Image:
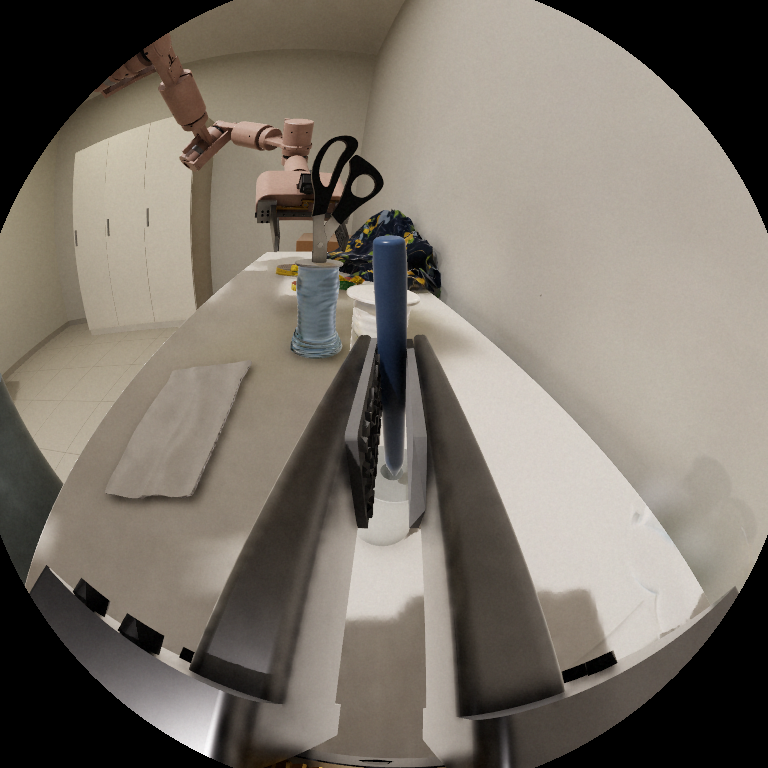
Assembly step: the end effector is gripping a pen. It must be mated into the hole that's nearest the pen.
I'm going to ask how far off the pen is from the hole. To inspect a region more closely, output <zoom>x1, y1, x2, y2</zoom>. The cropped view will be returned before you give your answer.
<zoom>330, 410, 450, 530</zoom>
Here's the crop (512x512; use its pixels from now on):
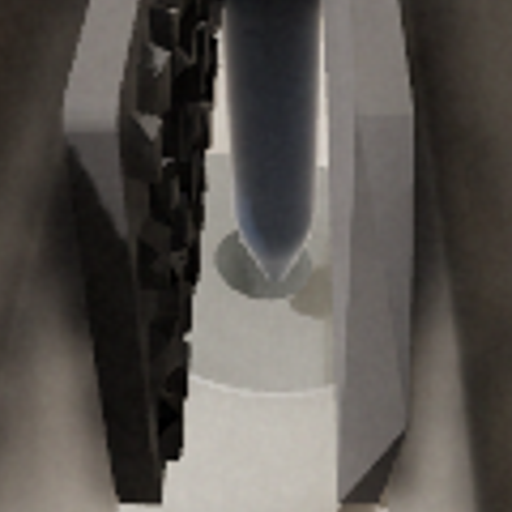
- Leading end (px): (275, 279)
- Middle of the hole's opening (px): (263, 262)
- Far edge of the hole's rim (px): (271, 227)
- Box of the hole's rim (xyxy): [215, 226, 311, 300]
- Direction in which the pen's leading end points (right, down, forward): [0.04, 0.75, 0.66]
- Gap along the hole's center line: 7.3 mm
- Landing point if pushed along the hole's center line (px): (266, 320)
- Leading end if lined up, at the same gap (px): (272, 221)
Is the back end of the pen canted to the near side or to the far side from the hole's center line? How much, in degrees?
10 degrees to the near side
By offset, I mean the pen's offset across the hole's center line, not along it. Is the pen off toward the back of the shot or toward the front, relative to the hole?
Toward the front
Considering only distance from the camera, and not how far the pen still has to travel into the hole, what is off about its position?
It is too close to the camera
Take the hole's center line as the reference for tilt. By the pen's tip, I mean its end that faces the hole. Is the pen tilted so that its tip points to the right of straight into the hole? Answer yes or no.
yes
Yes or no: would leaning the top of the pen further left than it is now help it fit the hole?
no
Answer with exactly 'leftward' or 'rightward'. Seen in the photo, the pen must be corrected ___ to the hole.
leftward
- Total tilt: 12 degrees
